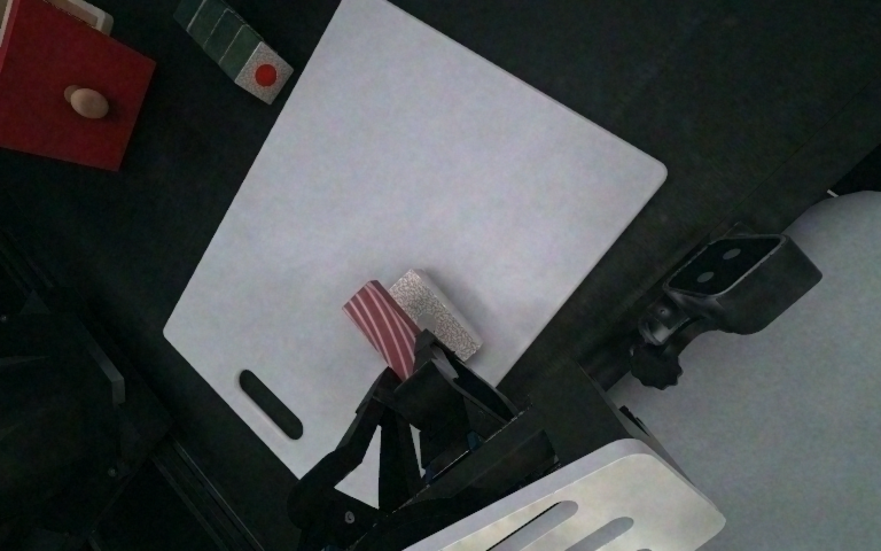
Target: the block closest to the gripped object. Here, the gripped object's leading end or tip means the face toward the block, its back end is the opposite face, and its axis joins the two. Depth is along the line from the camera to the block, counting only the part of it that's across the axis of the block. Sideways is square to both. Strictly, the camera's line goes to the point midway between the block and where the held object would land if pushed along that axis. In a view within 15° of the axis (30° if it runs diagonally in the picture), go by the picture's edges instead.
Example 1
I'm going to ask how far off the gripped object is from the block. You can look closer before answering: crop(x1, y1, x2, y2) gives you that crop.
crop(330, 240, 540, 450)
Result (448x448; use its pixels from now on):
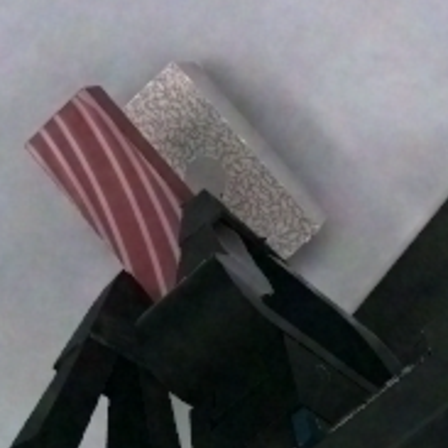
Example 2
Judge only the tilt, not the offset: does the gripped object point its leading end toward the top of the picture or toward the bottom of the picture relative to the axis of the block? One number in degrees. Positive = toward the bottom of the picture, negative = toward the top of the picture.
0
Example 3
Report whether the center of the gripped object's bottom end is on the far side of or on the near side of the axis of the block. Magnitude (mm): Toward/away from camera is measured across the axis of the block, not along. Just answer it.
4.4 mm to the far side
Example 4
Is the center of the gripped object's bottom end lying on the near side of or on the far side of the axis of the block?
Far side
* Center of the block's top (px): (204, 178)
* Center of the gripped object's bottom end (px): (157, 214)
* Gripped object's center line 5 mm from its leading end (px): (150, 218)
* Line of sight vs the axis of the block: 21°
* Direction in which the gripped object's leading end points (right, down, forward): [0.26, -0.03, 0.96]
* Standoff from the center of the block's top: 33.7 mm
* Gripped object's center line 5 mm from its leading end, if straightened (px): (150, 218)
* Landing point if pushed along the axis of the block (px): (196, 191)
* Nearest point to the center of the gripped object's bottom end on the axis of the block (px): (166, 200)
